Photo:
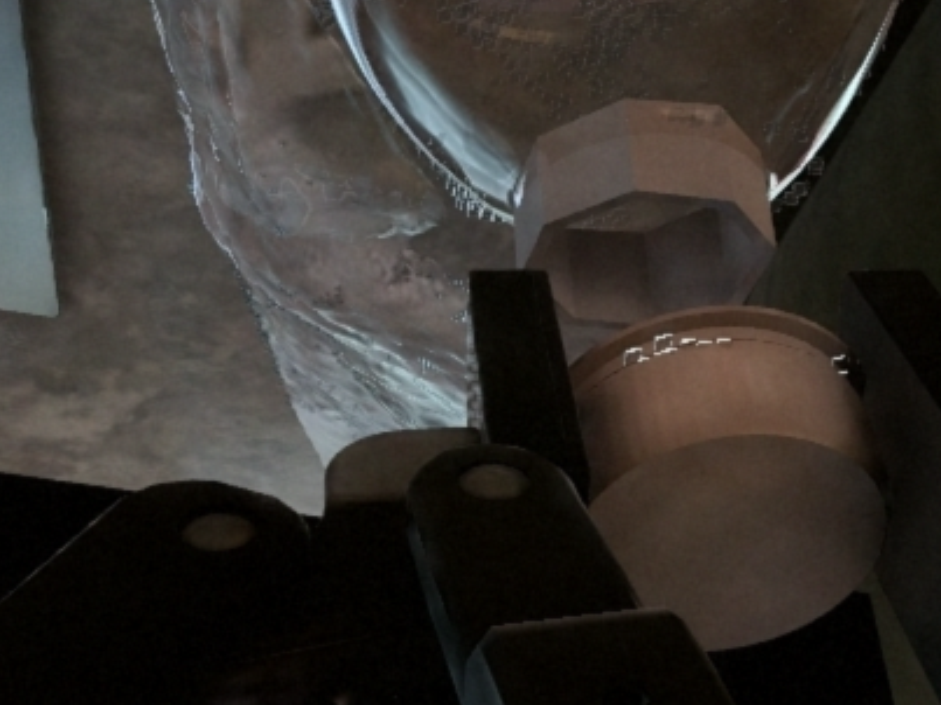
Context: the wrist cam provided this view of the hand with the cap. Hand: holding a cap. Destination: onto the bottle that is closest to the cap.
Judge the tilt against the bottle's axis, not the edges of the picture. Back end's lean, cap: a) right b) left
a
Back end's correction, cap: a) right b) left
b
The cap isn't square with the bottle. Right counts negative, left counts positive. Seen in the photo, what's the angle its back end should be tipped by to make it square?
7°
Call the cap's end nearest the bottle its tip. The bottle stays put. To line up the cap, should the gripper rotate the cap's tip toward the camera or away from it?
Rotate the tip 15° toward the camera.
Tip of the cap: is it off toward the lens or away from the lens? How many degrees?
Away from the lens, 15°
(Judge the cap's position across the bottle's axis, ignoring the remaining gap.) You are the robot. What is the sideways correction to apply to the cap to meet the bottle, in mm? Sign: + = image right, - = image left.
-3 mm
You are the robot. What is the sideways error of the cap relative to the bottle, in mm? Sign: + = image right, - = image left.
+3 mm
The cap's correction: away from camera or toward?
Away from the camera.
